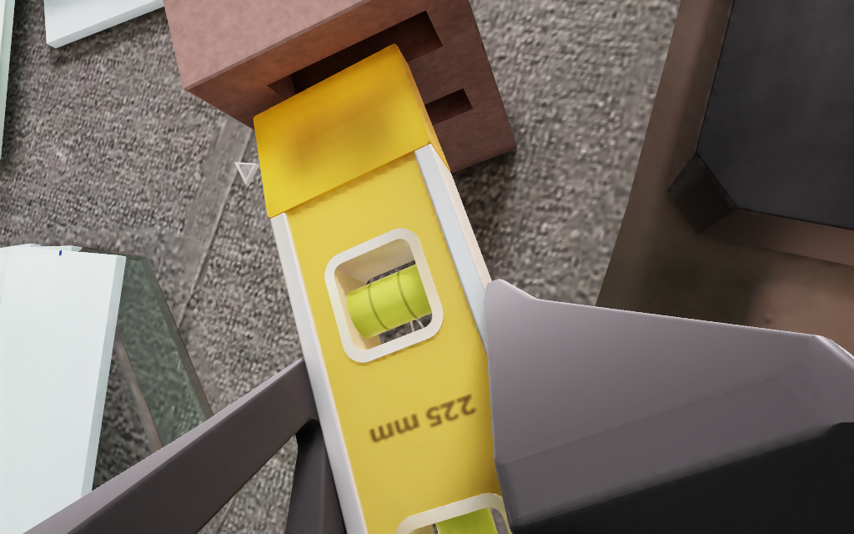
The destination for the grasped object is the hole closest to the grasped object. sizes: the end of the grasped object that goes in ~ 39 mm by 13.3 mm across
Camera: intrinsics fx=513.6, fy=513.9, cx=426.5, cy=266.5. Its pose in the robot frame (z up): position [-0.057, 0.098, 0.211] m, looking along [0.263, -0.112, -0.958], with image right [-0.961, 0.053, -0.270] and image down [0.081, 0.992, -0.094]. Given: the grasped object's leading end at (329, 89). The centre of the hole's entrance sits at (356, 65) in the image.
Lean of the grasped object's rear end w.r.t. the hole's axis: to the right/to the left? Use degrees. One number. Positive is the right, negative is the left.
+1
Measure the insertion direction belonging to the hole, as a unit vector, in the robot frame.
[0.24, -0.97, 0.00]
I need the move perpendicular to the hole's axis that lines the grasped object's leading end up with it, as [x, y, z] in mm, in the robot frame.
[-7.4, -1.9, -2.2]
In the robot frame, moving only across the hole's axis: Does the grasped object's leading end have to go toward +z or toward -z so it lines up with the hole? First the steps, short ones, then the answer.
Move to the right ≈ 8.0 mm, along [-0.93, -0.23, -0.28]
Move away from the viewer ≈ -0.1 mm, along [0.28, 0.07, -0.96]
z: 8.0 × -0.28 + -0.1 × -0.96 = -2.1 mm
=> -z
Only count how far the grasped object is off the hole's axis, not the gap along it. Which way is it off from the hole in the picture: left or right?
Left
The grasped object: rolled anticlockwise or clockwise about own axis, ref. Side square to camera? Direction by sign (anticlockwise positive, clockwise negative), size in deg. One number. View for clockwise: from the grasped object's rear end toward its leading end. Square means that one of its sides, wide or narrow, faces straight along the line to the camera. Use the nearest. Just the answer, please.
+17
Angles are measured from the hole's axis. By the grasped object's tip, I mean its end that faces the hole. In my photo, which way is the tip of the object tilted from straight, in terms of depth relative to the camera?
Away from the camera
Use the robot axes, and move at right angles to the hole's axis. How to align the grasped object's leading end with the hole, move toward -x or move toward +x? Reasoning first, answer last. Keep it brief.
Move to the right ≈ 8.0 mm, along [-0.93, -0.23, -0.28]
Move away from the viewer ≈ -0.1 mm, along [0.28, 0.07, -0.96]
x: 8.0 × -0.93 + -0.1 × 0.28 = -7.5 mm
=> -x
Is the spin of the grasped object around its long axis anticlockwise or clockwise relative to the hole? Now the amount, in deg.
1 degree clockwise
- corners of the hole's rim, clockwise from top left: (266, 85), (425, 10), (443, 46), (300, 110)
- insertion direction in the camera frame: [-0.28, -0.94, 0.17]
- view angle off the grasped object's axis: 51 degrees
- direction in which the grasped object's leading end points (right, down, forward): [-0.31, -0.90, 0.31]
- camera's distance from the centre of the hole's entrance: 13.6 cm
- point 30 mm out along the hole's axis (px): (390, 177)
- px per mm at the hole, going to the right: 4.1
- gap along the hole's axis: 4.2 mm
